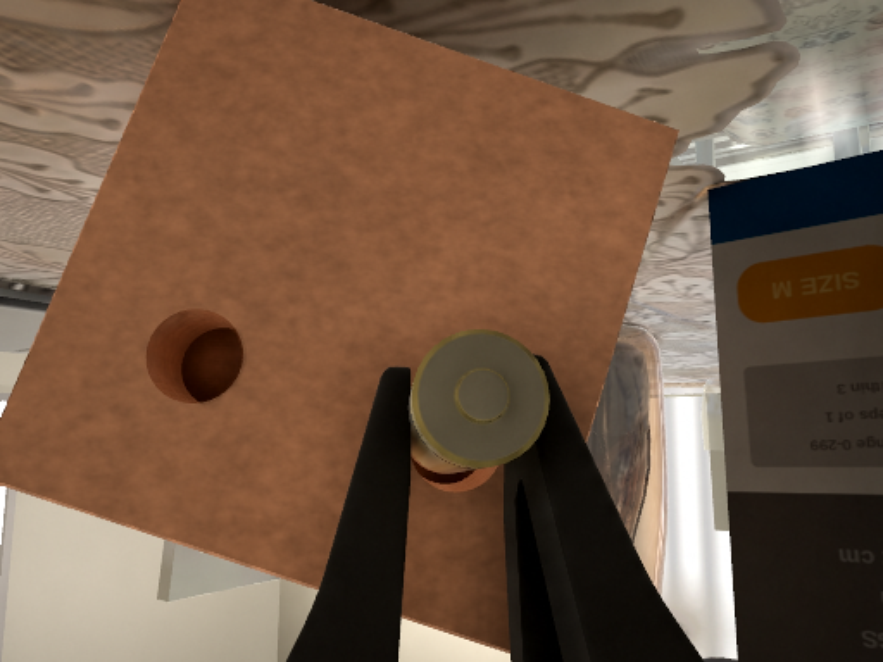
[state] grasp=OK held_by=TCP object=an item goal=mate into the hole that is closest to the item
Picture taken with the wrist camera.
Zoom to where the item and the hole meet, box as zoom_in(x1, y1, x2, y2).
zoom_in(330, 310, 530, 510)
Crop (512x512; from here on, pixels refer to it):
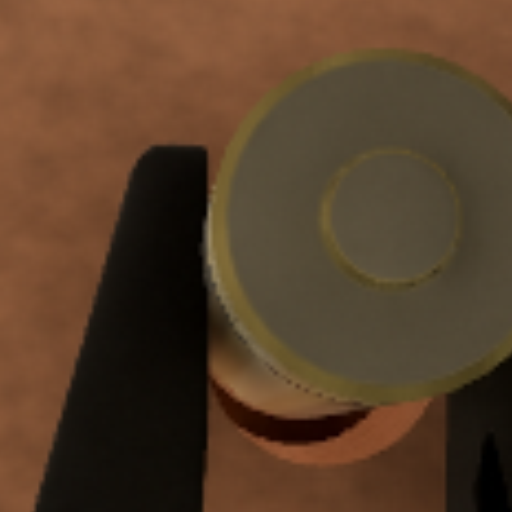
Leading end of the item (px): x=296, y=307
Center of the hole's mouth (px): x=324, y=342
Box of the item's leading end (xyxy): [188, 199, 404, 417]
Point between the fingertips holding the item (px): x=334, y=181
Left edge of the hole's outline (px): x=203, y=342
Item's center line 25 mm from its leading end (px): x=333, y=272
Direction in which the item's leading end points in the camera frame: [-0.07, 0.20, 0.98]

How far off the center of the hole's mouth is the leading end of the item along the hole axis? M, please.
Hard to tell when looking along the axis: roughly 0.000 to 0.009 m. A look from the side would help.
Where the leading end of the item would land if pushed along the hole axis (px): x=292, y=308
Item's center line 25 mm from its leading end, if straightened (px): x=337, y=302

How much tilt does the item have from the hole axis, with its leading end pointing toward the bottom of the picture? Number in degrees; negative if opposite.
4

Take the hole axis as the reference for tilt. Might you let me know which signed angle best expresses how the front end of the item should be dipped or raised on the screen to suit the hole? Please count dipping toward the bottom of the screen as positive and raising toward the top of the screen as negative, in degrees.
-4°

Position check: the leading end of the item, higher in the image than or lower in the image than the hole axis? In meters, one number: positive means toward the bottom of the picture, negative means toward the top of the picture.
-0.002

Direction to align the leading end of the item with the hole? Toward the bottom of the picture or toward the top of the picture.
Down
